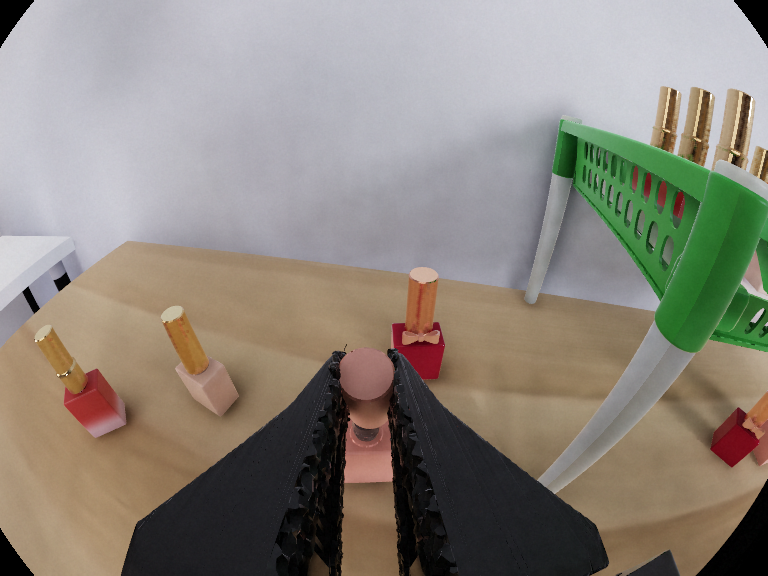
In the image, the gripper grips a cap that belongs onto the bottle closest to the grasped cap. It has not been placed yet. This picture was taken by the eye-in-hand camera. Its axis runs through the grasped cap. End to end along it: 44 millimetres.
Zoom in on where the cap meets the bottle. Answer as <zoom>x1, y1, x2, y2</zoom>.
<zoom>290, 310, 430, 450</zoom>
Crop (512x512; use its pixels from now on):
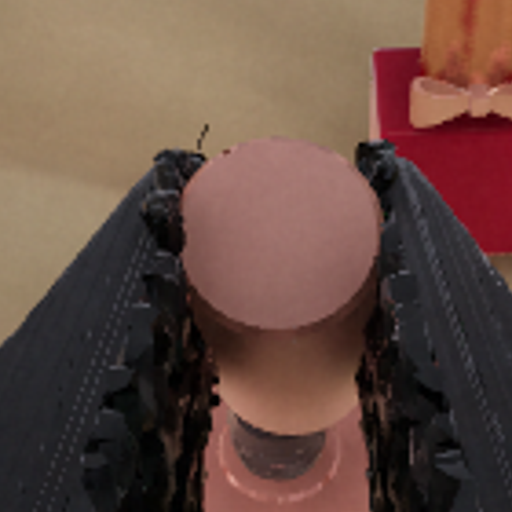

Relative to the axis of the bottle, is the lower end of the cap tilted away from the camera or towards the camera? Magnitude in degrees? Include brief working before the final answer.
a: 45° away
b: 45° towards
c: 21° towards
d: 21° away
If it were straight, the cap would be seen about 33° from end-on
It's seen about 12° from end-on
Its tail end leans 33 - 12 = 21° towards the camera, so its lower end points away from the camera
Answer: d

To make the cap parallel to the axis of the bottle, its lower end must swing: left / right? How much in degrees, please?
left, 1°

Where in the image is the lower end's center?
(291, 356)

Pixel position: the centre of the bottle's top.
(276, 404)

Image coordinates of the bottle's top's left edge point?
(230, 405)

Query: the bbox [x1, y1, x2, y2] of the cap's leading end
[210, 279, 372, 434]

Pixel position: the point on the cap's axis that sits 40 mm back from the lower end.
(279, 248)

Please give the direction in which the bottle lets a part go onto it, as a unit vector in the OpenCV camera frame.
[-0.01, 0.82, 0.57]

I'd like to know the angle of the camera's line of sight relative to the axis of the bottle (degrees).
31°

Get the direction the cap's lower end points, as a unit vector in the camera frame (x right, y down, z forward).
[-0.02, 0.55, 0.83]

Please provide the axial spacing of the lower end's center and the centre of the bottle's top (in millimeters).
10.4 mm

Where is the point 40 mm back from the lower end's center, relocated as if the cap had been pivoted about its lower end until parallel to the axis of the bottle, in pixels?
(280, 83)

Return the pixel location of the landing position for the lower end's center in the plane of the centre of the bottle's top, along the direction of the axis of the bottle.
(294, 405)

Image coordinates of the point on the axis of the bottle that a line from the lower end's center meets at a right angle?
(272, 354)
